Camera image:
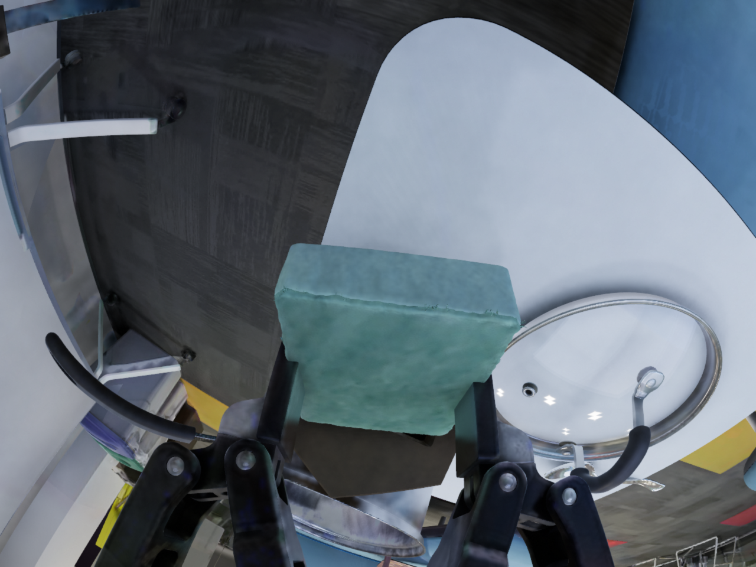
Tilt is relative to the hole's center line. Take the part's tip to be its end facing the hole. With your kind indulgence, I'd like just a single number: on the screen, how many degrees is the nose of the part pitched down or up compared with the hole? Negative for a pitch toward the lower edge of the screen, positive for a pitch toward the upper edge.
-28°

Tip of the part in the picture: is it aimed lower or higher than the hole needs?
lower

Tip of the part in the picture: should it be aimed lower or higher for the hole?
higher

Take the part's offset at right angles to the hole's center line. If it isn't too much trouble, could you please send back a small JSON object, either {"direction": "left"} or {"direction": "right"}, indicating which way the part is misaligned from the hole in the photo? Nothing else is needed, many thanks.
{"direction": "left"}

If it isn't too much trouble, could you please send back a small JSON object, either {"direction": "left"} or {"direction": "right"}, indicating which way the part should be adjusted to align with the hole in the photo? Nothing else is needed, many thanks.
{"direction": "right"}

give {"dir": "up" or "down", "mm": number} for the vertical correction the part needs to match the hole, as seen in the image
{"dir": "up", "mm": 4.4}

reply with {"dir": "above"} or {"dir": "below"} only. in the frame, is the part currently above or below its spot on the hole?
{"dir": "below"}

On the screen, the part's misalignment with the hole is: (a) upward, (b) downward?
(b) downward

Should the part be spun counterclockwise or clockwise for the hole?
Clockwise
